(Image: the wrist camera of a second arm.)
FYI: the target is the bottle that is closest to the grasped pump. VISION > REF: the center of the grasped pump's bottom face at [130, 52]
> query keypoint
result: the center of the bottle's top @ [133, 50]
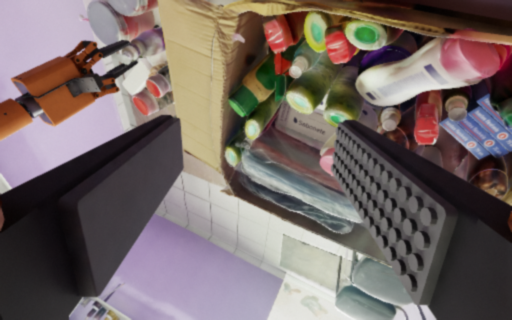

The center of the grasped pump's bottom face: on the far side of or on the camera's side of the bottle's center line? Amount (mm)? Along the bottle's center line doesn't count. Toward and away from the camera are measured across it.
Unclear from this view: somewhere between 6.0 mm to the camera's side and 8.0 mm to the far side. I'd look again from closer, or from another side.

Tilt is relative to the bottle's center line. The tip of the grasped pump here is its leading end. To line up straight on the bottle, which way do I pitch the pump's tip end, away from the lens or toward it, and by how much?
Toward the lens, 15.5°

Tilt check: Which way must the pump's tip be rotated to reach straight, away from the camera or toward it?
The tip must be rotated 15.5° toward the camera.

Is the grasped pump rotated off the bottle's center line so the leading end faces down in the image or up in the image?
Up

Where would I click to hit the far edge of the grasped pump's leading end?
[125, 55]

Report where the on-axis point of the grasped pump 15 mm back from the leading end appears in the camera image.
[127, 55]

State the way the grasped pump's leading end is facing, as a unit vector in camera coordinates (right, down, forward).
[0.11, -0.72, 0.68]

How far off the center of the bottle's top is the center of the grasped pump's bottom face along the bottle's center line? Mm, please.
Unclear from this far: roughly 0 to 22 mm. A closer look would settle it.

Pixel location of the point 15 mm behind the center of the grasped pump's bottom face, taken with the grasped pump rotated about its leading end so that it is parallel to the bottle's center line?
[124, 54]

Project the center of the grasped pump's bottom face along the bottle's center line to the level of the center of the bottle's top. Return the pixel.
[133, 51]
